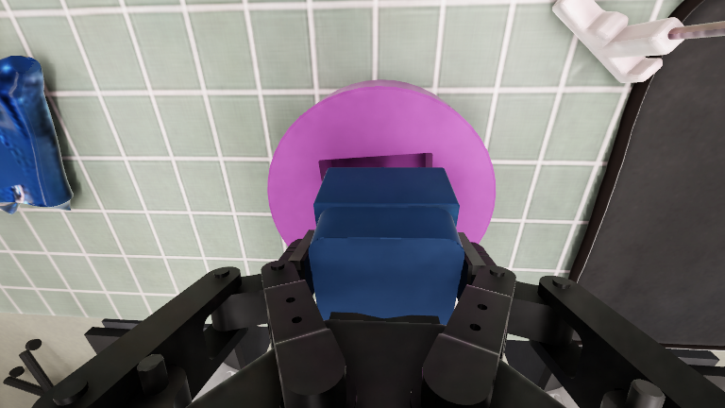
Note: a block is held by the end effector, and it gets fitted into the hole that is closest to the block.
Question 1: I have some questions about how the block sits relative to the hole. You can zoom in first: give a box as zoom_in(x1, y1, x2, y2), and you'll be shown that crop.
zoom_in(280, 90, 520, 330)
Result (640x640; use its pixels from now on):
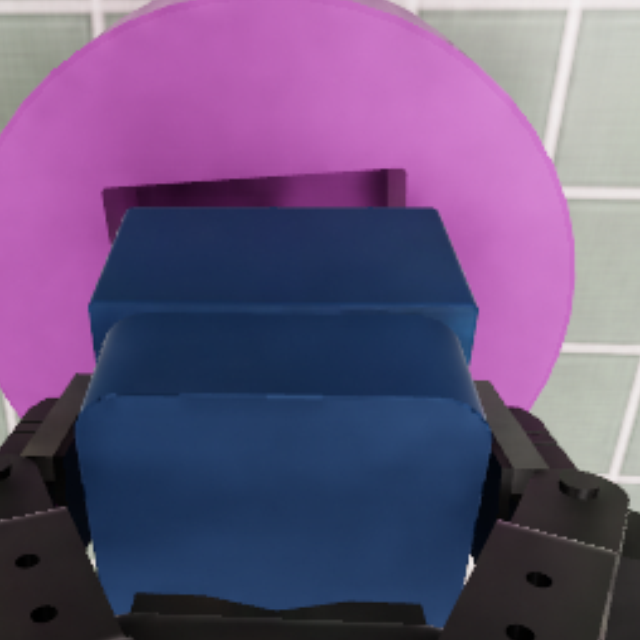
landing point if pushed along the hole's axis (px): (279, 311)
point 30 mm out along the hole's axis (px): (257, 382)
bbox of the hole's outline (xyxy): [100, 167, 407, 432]
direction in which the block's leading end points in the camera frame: [0.07, -0.52, 0.85]
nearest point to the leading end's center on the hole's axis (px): (259, 339)
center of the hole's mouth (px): (261, 313)
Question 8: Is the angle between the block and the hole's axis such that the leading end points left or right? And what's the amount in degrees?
0°
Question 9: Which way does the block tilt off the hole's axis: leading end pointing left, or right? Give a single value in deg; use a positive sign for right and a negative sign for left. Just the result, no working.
0
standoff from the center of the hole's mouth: 12.3 mm
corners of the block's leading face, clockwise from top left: (125, 206), (439, 206), (409, 448), (148, 442)
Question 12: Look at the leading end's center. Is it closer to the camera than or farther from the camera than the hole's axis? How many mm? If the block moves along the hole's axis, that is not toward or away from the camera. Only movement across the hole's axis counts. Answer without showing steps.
0.7 mm closer
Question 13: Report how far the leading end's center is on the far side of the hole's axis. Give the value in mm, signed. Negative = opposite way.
-0.7
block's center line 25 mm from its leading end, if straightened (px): (277, 401)
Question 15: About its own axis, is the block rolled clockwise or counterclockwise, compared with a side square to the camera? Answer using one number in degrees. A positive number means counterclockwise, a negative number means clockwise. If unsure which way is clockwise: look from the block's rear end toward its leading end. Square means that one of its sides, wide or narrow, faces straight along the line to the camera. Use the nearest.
0
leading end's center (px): (278, 337)
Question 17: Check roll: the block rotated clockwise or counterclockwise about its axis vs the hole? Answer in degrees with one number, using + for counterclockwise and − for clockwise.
-4
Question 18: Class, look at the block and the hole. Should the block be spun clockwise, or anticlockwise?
anticlockwise
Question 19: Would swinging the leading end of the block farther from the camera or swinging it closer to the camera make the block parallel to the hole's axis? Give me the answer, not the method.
farther
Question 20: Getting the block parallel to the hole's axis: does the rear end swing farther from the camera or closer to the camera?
closer
